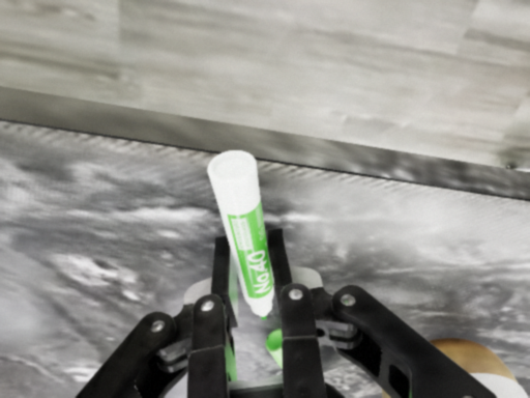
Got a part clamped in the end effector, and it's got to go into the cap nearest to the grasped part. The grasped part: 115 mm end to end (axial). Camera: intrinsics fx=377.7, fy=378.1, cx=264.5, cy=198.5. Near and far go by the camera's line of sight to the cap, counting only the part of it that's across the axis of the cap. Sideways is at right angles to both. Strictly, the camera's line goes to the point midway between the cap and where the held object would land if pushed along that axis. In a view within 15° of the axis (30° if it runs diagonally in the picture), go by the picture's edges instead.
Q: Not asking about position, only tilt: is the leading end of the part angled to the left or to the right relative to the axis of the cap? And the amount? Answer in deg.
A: 14 degrees left

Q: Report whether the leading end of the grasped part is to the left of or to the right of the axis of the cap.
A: Right

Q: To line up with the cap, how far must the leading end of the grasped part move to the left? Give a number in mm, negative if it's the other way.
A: 3.8

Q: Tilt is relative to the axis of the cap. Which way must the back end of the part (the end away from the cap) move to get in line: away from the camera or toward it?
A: Away from the camera

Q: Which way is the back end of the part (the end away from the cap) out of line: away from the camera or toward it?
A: Toward it

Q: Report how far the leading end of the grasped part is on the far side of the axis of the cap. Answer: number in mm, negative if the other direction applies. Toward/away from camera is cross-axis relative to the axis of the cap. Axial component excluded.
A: -3.8

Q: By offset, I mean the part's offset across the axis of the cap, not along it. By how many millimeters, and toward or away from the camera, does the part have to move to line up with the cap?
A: 3.8 mm away from the camera.

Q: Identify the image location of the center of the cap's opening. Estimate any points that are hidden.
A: (275,339)

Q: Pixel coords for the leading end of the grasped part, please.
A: (264,317)

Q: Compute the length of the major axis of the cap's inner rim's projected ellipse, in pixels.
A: 21

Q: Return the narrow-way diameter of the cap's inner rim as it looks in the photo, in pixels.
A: 15

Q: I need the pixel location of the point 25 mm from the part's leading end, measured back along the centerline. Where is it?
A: (259,294)

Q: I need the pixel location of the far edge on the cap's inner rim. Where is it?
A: (270,334)

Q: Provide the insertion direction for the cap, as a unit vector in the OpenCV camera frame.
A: [0.51, 0.72, 0.48]

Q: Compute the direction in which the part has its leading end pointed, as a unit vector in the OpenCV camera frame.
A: [0.10, 0.70, 0.70]

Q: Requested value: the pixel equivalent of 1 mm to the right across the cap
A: 1.7

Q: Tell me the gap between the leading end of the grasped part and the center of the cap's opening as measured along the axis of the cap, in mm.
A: 23.2

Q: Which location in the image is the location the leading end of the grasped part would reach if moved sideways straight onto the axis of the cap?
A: (256,318)
